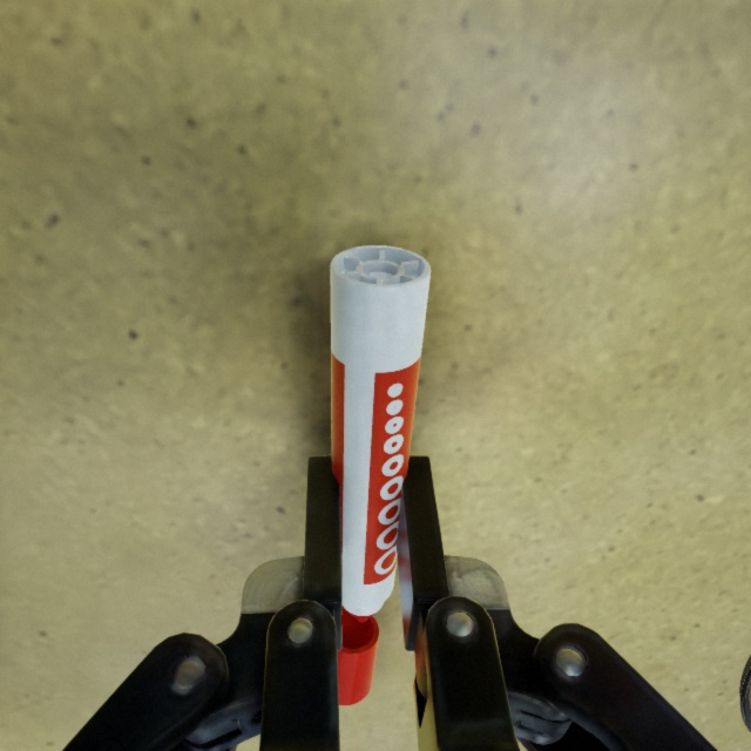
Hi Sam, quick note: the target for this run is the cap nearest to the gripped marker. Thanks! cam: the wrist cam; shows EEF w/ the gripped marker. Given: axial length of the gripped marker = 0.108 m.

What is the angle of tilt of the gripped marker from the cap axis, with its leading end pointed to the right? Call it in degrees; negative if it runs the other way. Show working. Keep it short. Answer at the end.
Leading end at (361, 617)
50 mm back along its center line: (368, 491)
If it were straight, that would be at (385, 478)
The difference has a component of 14.5 px to the left
At about 4.21 px/mm, that's 14.5 / 4.21 = 3.4 mm
Its tail end leans asin(3.4 / 50) = 4° that way, so its leading end points to the right
=> +4
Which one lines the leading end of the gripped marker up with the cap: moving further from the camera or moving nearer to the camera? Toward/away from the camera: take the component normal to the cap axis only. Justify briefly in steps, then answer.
Leading end at (361, 617), cap at (351, 628)
Gap along the axis ≈ 8.6 mm
Pushed straight in, it lands at (358, 637)
Its miss has a component of 7.4 px nearer to the camera
Scale that way ≈ 2.95 px/mm
Offset = 7.4 / 2.95 = 2.5 mm
=> Further
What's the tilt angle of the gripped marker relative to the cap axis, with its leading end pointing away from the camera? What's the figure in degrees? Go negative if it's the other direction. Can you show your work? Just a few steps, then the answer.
Leading end at (361, 617)
50 mm back along its center line: (368, 491)
If it were straight, that would be at (385, 478)
The difference has a component of 14.9 px nearer to the camera
At about 2.69 px/mm, that's 14.9 / 2.69 = 5.5 mm
Its tail end leans asin(5.5 / 50) = 6° that way, so its leading end points further from the camera
=> +6
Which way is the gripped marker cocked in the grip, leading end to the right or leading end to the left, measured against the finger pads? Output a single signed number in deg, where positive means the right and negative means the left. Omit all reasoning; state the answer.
0
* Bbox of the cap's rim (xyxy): [329, 610, 374, 648]
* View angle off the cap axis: 38°
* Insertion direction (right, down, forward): [-0.13, 0.87, 0.48]
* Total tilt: 8°
